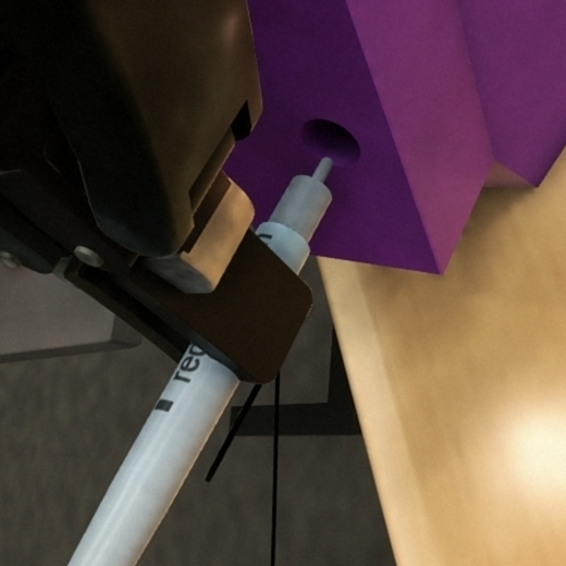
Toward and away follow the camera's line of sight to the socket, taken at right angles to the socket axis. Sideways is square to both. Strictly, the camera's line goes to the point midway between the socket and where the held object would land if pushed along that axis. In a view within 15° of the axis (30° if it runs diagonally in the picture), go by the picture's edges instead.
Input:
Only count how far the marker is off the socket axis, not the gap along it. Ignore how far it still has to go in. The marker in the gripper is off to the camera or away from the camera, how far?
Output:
Away from the camera, 2 mm.
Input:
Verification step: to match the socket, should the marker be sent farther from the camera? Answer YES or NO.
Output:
NO
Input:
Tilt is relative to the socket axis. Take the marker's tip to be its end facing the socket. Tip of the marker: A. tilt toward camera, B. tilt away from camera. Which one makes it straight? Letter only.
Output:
B
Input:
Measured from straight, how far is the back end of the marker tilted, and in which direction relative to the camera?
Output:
3°, away from the camera
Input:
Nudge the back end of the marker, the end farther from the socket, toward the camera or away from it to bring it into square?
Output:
Toward the camera
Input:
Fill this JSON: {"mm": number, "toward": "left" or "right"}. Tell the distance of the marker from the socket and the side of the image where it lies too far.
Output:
{"mm": 1, "toward": "right"}
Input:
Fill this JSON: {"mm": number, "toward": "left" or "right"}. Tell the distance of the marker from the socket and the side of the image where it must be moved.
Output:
{"mm": 1, "toward": "left"}
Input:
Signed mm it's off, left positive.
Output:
-1 mm
